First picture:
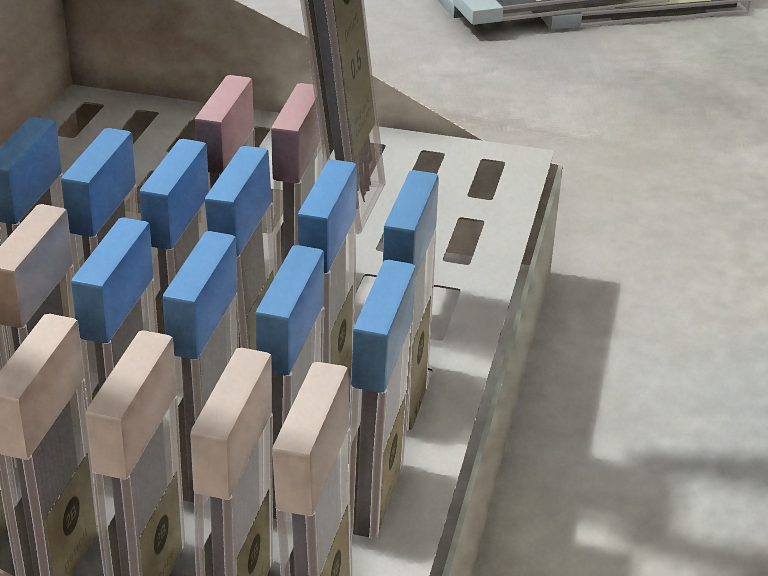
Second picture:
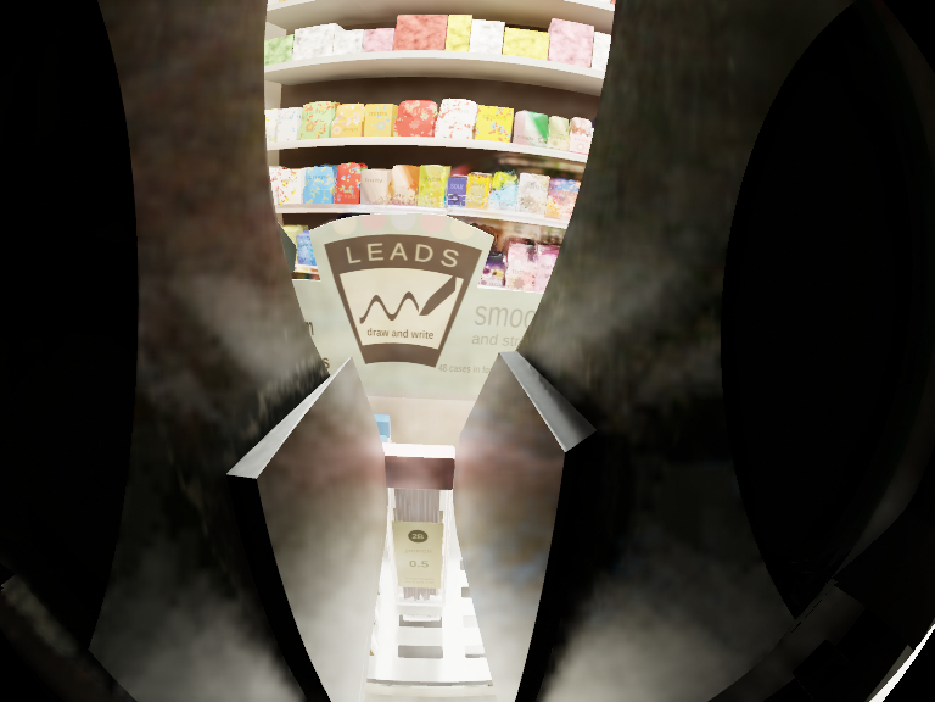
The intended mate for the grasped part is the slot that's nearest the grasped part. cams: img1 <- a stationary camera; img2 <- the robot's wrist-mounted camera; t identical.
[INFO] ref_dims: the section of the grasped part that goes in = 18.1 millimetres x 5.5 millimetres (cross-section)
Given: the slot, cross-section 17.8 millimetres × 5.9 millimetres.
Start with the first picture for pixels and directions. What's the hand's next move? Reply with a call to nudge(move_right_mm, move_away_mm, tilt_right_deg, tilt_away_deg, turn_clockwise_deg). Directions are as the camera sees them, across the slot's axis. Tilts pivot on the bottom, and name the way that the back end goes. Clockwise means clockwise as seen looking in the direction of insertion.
nudge(1.6, -0.6, 7, -1, -1)
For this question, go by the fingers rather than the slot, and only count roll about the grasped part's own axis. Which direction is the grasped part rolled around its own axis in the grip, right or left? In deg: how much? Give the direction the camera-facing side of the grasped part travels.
3° left
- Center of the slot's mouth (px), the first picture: (367, 300)
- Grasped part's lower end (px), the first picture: (360, 209)
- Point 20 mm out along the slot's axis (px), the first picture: (369, 213)
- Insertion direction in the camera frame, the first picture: [-0.03, 0.82, 0.58]
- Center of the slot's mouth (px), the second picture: (420, 621)
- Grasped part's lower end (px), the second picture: (420, 600)
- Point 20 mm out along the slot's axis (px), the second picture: (420, 605)
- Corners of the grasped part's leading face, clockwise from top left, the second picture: (396, 593), (445, 595), (445, 607), (395, 605)
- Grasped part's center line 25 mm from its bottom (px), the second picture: (419, 565)
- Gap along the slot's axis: 20.4 mm
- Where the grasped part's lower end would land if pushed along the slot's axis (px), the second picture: (420, 617)
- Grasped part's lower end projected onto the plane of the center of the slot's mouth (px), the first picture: (358, 298)
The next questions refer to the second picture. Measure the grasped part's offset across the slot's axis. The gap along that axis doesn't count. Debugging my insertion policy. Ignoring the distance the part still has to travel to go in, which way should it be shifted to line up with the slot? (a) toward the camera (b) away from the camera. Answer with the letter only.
a
